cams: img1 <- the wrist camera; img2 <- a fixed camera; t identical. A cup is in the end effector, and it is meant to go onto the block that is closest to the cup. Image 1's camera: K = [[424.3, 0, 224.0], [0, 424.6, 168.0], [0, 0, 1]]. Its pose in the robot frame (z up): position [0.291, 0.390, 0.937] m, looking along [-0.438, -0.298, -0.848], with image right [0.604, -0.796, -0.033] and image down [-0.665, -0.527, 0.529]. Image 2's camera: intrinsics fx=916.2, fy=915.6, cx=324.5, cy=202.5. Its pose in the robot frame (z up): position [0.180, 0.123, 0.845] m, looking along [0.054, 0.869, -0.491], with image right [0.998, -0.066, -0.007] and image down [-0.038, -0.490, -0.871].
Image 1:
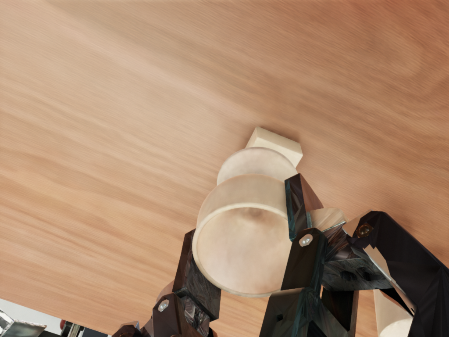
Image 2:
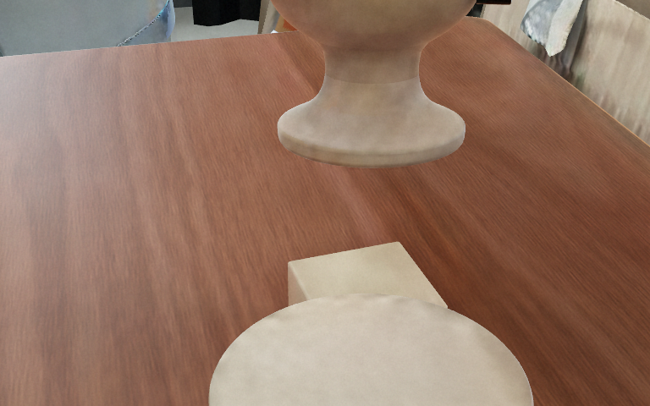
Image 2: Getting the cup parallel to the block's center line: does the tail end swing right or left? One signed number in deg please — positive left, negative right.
0
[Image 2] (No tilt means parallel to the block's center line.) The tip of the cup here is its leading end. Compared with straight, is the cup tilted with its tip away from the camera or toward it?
It's tilted with its tip toward the camera.
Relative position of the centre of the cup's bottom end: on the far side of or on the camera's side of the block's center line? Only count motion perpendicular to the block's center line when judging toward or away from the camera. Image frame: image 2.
far side
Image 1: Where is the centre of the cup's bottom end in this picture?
(258, 182)
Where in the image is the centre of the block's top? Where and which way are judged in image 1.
(269, 166)
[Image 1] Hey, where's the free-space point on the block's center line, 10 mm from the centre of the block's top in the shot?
(270, 175)
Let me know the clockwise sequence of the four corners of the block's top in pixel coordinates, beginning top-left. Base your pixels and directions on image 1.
(257, 136), (304, 155), (281, 193), (236, 176)
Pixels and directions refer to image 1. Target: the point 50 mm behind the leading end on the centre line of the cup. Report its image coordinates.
(251, 242)
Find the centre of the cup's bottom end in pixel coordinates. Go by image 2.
(370, 138)
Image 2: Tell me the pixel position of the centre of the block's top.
(365, 282)
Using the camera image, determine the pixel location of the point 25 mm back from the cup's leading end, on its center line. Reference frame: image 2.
(372, 27)
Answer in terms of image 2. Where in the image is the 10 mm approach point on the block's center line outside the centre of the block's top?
(365, 245)
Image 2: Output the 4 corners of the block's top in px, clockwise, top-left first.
(285, 260), (399, 239), (450, 305), (324, 331)
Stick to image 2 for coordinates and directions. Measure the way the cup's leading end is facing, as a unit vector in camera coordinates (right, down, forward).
[0.01, 0.93, 0.38]
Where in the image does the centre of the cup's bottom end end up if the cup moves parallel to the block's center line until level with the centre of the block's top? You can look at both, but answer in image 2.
(368, 254)
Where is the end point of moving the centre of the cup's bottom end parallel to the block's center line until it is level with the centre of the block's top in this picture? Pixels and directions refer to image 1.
(256, 152)
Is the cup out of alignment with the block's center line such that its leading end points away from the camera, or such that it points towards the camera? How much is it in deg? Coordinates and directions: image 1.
away, 5°
